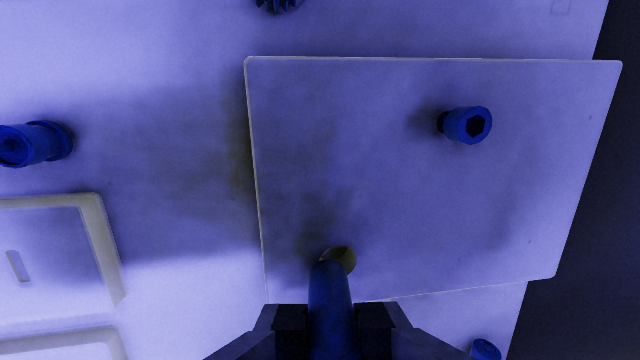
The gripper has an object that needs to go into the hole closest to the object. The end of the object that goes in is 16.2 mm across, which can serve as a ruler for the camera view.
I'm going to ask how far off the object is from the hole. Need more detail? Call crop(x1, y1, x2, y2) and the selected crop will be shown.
crop(240, 200, 400, 360)
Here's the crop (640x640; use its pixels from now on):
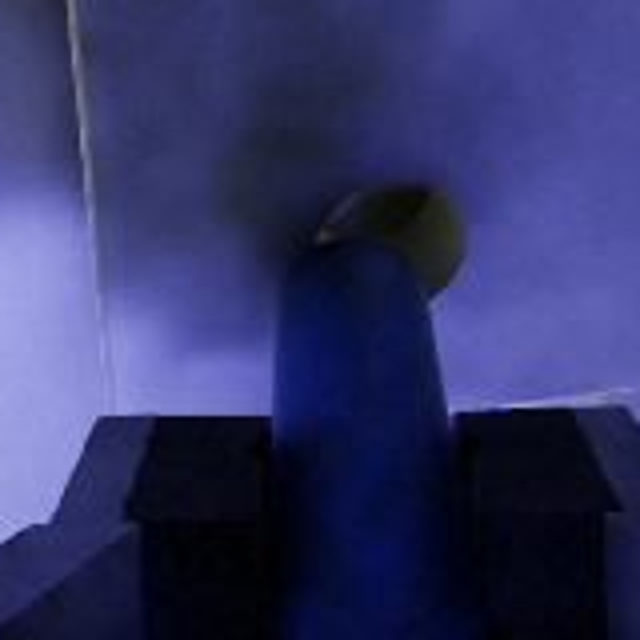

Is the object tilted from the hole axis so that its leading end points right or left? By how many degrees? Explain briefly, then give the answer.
Leading end at (352, 298)
30 mm back along its center line: (365, 549)
If it were straight, that would be at (418, 548)
The difference has a component of 51.4 px left
At about 12.76 px/mm, that's 51.4 / 12.76 = 4.0 mm
Its back end leans asin(4.0 / 30) = 8° that way, so its leading end points right
Final answer: Right, 8°

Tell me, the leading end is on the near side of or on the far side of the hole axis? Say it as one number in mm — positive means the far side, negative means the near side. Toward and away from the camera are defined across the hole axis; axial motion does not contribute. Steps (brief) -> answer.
Leading end at (352, 298), hole at (391, 250)
Gap along the axis ≈ 2.3 mm
Pushed straight in, it lands at (348, 284)
Its miss has a component of 19.5 px to the far side
Scale that way ≈ 7.57 px/mm
Offset = 19.5 / 7.57 = 2.6 mm
Final answer: 2.6

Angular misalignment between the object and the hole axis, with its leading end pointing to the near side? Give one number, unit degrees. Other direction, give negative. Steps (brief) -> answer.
If it were straight, the object would be seen about 40° from end-on
It's seen about 38° from end-on
Its back end leans 40 - 38 = 2° to the near side, so its leading end points to the far side
Final answer: -2

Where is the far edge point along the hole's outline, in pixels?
(409, 310)

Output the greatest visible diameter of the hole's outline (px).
153 px

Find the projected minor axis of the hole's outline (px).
127 px

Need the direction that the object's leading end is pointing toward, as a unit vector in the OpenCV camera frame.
[0.00, -0.29, 0.96]

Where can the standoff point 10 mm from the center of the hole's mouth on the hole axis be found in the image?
(413, 311)

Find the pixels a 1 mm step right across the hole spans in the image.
9.1
